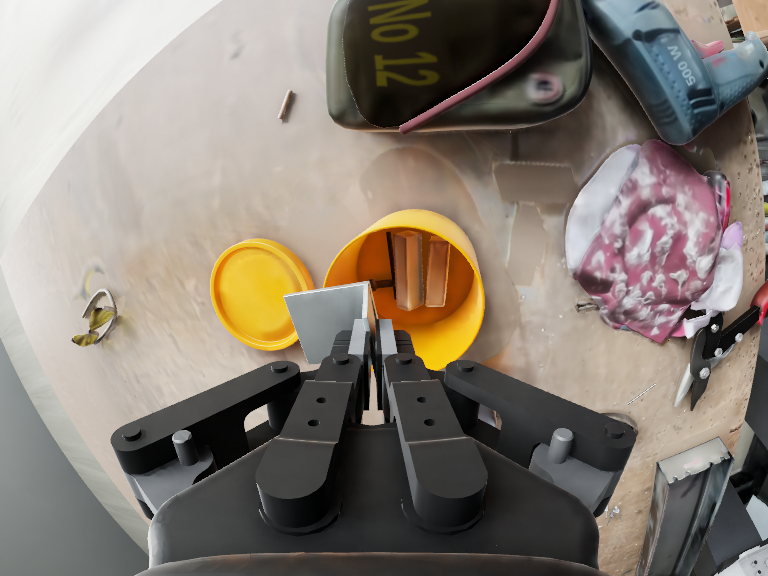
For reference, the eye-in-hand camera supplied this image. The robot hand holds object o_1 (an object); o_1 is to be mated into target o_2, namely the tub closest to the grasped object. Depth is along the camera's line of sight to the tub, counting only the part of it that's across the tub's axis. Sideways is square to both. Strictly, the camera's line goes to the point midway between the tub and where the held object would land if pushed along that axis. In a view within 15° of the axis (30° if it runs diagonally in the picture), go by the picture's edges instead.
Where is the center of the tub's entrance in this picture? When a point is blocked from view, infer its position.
(401, 307)
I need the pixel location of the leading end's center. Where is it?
(336, 325)
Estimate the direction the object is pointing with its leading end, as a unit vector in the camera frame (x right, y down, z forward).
[-0.01, -0.39, 0.92]
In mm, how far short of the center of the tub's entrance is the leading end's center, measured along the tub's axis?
80.3 mm
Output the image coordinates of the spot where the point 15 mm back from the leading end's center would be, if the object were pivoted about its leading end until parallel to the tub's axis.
(325, 339)
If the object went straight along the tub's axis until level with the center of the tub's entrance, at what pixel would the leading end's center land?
(374, 274)
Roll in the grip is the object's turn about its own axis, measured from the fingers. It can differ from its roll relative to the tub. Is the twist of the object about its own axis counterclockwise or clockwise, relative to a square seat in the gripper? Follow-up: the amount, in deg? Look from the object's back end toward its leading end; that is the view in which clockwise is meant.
12° counterclockwise
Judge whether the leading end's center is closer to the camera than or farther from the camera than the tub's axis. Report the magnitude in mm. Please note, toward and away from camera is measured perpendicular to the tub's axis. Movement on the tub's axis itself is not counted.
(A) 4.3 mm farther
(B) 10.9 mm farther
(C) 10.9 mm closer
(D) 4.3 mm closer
C
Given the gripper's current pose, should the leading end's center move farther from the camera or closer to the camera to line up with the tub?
farther
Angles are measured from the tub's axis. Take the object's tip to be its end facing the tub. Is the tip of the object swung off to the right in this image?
No.
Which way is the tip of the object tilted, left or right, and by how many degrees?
Left, 12 degrees
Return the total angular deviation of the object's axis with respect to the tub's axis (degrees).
12
